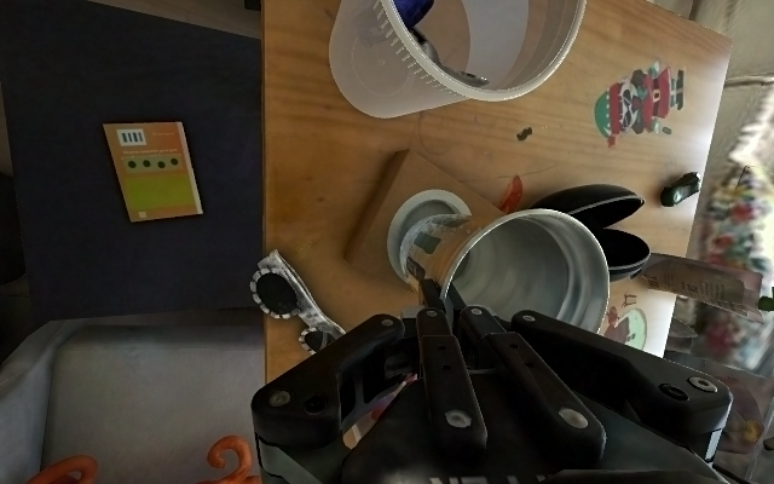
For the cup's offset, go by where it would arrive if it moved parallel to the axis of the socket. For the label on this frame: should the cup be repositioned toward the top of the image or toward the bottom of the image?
Top
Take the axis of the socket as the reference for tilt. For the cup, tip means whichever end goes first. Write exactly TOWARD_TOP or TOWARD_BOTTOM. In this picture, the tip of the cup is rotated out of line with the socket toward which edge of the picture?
TOWARD_TOP
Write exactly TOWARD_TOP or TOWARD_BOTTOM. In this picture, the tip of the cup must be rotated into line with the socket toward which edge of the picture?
TOWARD_BOTTOM
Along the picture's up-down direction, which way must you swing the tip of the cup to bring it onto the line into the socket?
Downward
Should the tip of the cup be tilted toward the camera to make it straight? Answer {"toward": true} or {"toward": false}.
{"toward": true}
